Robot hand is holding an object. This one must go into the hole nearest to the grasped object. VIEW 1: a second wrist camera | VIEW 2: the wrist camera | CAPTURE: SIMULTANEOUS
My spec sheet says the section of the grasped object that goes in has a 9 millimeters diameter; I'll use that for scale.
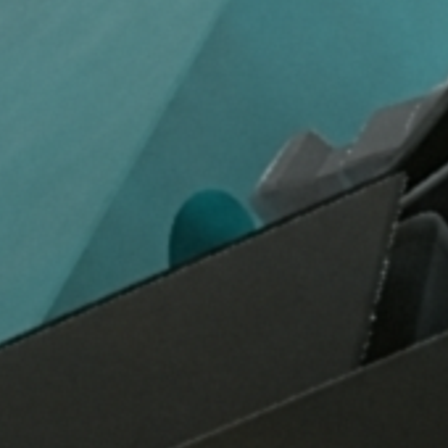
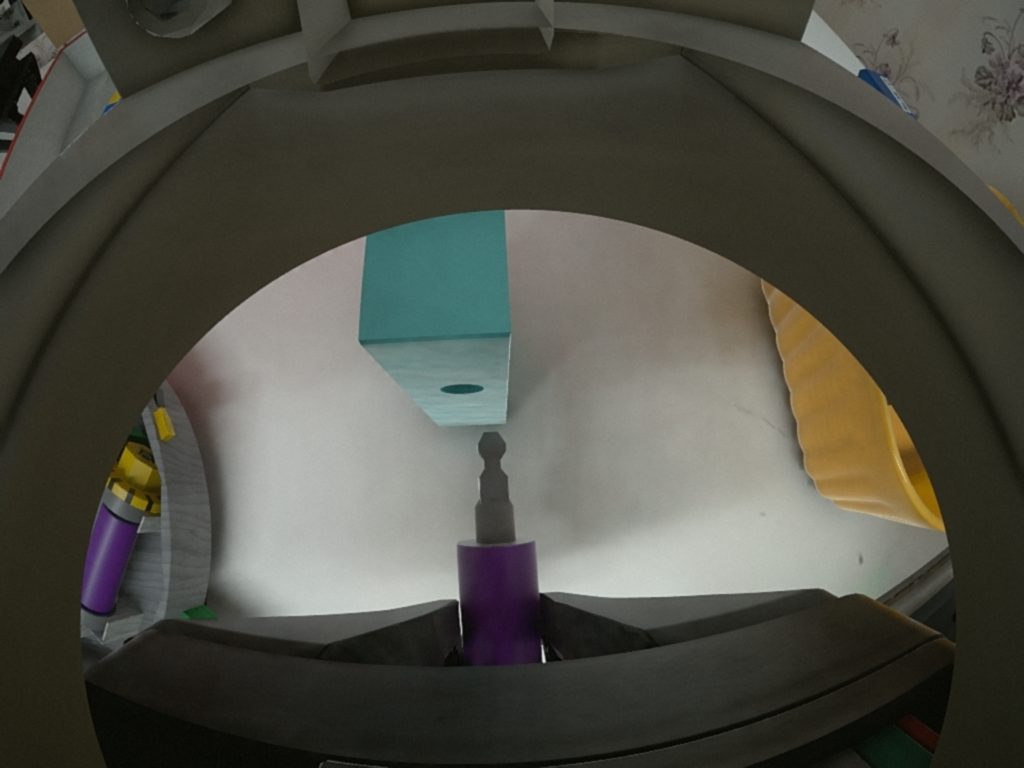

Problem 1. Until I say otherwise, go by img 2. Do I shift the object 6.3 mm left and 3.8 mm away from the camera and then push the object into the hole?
Yes. It's already straight, so go ahead.
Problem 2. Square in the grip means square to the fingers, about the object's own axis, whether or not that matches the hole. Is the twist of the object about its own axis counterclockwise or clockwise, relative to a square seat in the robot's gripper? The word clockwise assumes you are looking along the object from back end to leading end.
clockwise
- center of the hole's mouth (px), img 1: (216, 260)
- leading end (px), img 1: (266, 203)
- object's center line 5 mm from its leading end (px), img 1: (320, 187)
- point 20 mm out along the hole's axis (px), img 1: (427, 202)
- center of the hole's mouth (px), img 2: (461, 389)
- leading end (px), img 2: (490, 432)
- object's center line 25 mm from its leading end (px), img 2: (496, 541)
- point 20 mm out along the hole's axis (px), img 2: (464, 472)
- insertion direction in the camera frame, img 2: [-0.05, -0.97, 0.23]
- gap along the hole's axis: 11.1 mm
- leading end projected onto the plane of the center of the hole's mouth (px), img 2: (488, 384)
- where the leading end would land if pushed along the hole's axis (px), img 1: (149, 237)
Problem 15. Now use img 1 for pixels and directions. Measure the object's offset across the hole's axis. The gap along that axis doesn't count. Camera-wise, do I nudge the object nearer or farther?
farther
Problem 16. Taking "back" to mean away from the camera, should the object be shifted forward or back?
back
